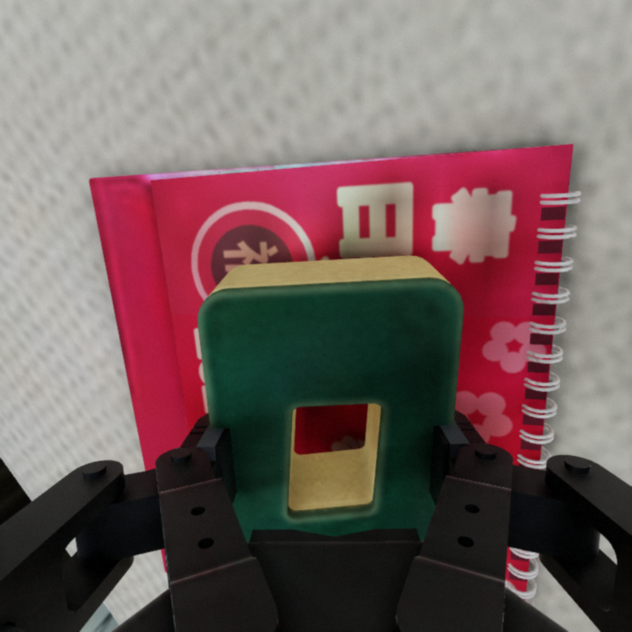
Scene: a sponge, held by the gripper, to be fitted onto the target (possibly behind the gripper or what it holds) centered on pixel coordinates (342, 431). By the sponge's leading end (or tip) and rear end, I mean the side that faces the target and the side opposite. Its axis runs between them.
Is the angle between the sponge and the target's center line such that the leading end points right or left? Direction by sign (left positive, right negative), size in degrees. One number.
+13.8
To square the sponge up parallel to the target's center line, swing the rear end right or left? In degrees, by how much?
left, 13.8°
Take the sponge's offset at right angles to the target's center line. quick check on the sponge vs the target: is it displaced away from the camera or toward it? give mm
toward the camera, 19 mm
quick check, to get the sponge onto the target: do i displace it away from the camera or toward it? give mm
away from the camera, 19 mm
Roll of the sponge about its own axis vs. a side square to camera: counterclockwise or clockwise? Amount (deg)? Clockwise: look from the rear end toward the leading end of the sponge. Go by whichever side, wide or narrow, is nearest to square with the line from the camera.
clockwise, 0.4°
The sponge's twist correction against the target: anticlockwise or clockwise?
The twist correction is anticlockwise.
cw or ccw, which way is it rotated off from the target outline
cw
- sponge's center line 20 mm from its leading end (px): x=331, y=445
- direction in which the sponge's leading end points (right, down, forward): [0.02, -0.33, 0.94]
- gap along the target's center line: 19 mm
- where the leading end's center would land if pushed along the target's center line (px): x=341, y=388
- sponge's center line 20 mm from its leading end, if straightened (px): x=316, y=443
